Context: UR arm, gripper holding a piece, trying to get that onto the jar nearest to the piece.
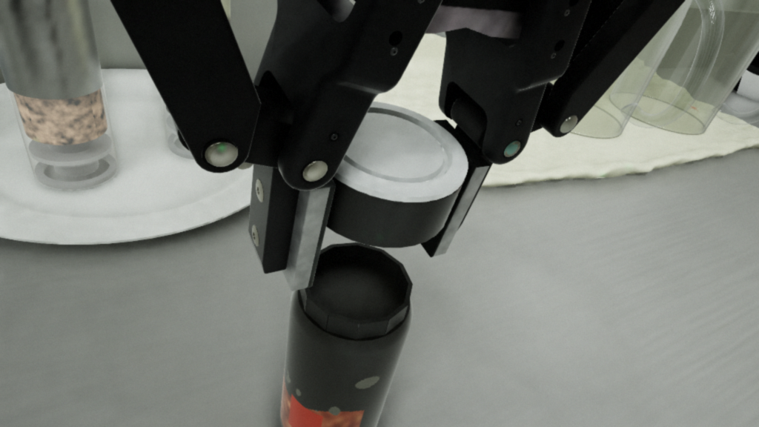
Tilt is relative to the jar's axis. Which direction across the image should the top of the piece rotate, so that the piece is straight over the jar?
Left
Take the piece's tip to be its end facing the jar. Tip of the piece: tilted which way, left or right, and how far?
4° to the left
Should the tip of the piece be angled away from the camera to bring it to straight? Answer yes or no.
no
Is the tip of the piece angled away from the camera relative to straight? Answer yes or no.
yes
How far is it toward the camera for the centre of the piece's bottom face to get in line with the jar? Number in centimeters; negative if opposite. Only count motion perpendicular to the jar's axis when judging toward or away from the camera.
0.0
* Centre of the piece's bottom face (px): (375, 193)
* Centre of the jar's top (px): (357, 279)
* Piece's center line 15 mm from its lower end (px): (388, 148)
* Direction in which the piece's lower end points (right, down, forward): [-0.23, 0.73, 0.64]
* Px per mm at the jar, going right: 3.1
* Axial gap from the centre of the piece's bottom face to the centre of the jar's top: 3.4 cm
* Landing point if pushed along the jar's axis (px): (357, 280)
